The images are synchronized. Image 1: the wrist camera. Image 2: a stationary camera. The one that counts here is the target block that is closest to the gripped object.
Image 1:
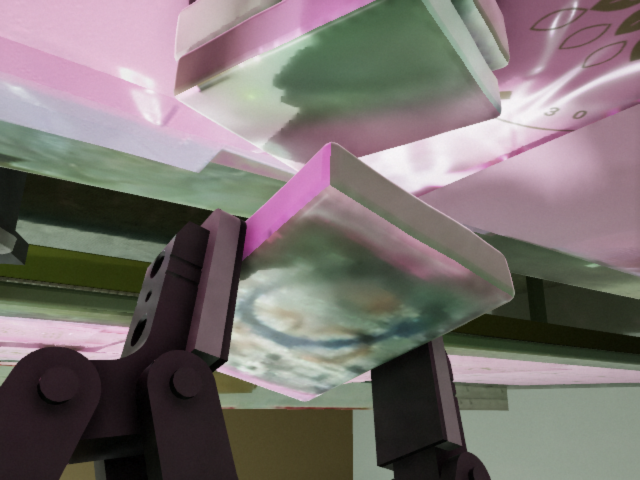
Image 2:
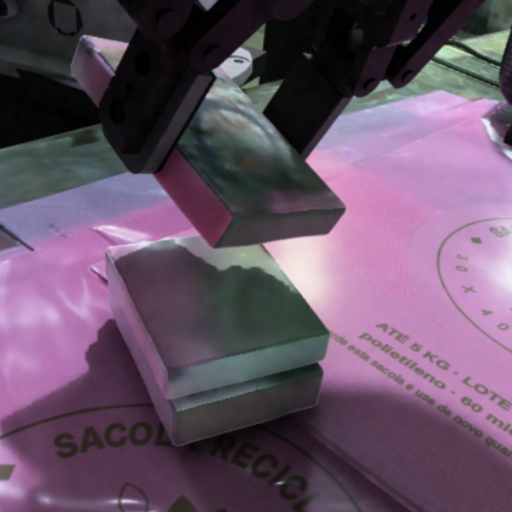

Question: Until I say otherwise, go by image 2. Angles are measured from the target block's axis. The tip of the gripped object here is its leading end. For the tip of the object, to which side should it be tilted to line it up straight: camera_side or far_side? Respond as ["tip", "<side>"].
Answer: ["tip", "camera_side"]

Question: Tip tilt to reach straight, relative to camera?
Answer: 3° toward the camera.

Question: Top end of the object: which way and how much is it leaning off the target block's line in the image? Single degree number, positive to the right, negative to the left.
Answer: 22°

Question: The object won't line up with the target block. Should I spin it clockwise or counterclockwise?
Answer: Spin it 17° clockwise.

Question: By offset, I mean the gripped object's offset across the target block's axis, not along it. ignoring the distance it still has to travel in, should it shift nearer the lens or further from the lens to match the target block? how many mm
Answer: nearer the lens, 7 mm

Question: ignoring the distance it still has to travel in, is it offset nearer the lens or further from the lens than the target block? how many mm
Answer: further from the lens, 7 mm

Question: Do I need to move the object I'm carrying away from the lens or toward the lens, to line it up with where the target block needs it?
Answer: I need to move it toward the lens.

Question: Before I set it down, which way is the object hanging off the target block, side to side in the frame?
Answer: Left

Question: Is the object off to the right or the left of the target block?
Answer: It's off to the left.

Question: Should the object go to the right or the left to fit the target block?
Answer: It should go to the right.
